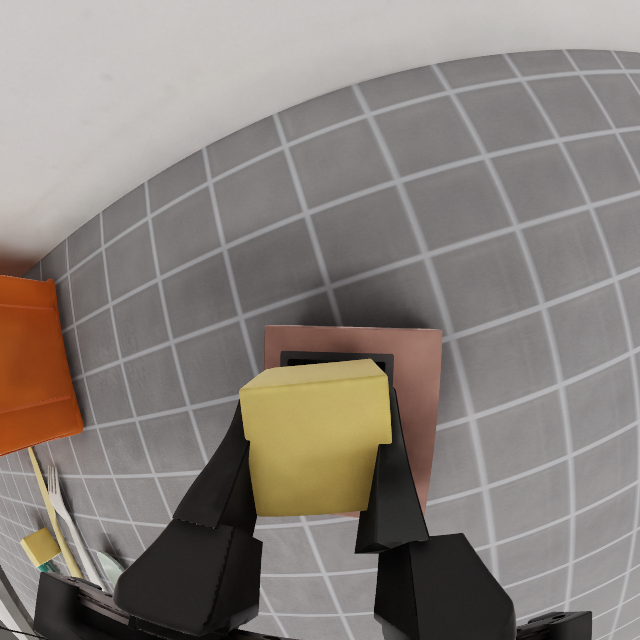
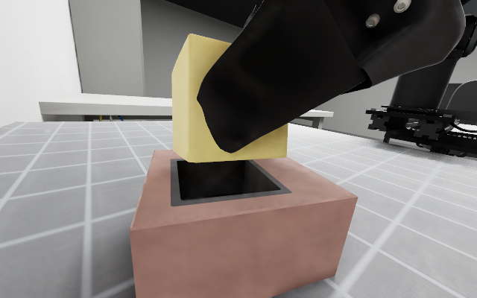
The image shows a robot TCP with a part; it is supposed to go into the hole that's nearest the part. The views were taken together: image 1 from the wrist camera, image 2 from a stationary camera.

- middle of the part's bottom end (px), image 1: (323, 414)
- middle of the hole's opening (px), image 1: (333, 409)
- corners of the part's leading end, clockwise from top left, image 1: (266, 366), (371, 358), (377, 457), (277, 464)
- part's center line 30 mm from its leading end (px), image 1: (318, 447)
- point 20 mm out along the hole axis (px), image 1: (319, 425)
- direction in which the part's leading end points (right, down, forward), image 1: [0.05, 0.01, 1.00]
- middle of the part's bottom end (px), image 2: (223, 154)
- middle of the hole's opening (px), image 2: (222, 173)
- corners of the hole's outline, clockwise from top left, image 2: (176, 160), (246, 157), (281, 189), (179, 200)
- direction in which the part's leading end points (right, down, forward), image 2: [-0.01, 1.00, 0.09]
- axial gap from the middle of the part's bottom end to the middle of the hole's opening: 8.9 mm
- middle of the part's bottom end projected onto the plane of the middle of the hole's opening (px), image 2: (222, 174)
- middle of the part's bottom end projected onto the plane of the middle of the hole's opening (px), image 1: (329, 408)
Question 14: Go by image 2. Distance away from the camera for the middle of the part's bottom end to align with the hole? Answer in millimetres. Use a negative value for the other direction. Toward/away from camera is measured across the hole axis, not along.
1.6
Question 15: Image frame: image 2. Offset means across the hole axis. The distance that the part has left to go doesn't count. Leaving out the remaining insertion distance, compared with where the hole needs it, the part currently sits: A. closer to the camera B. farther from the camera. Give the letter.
A
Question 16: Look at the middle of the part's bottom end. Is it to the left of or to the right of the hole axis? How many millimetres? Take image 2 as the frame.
right, 0.1 mm
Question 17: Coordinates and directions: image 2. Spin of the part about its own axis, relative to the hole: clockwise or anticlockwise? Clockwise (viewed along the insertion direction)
anticlockwise
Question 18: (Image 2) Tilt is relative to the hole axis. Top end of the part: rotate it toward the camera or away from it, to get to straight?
Toward
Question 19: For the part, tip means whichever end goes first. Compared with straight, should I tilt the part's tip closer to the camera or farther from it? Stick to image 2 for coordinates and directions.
Farther from the camera.
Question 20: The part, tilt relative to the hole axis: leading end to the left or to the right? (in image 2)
right
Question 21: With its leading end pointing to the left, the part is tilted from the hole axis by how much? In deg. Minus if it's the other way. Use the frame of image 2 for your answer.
-3
